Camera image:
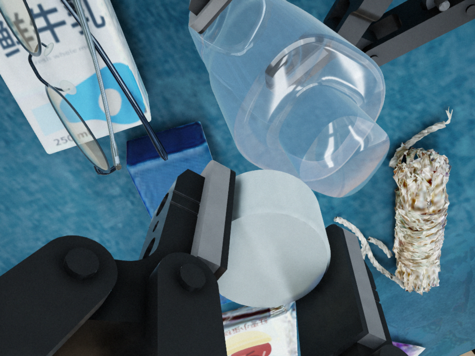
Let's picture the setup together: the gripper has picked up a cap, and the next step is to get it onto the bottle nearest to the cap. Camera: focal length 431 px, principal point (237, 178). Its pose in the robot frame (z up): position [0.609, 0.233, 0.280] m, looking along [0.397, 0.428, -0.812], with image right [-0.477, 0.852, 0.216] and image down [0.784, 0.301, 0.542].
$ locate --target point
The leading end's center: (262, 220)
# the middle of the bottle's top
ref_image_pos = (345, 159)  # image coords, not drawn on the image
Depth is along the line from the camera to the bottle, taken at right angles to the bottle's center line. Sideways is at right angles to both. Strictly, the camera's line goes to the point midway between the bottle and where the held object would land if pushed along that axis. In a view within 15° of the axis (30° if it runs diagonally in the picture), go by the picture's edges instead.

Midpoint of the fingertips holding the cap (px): (266, 232)
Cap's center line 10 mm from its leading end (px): (264, 242)
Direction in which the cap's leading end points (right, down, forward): [0.01, -0.53, 0.85]
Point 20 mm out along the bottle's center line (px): (377, 199)
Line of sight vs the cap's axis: 37.4°
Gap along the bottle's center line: 4.8 mm
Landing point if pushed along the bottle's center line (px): (258, 210)
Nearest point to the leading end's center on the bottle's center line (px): (352, 168)

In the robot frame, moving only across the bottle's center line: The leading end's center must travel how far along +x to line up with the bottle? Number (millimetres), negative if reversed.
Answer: -25.4

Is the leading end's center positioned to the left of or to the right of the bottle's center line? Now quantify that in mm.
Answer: 29.7 mm left

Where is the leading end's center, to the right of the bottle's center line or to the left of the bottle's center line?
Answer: Left

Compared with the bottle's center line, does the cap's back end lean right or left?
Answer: Left

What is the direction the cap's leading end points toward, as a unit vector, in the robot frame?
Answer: [-0.08, 0.22, -0.97]

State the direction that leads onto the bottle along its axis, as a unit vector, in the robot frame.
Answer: [0.00, 0.00, -1.00]

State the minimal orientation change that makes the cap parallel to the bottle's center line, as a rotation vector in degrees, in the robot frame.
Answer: [-12, -5, 0]

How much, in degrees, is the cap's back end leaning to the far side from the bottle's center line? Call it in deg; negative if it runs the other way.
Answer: -8.4

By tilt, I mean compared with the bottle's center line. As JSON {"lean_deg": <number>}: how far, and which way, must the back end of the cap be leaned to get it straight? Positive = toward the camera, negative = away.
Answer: {"lean_deg": -8.4}
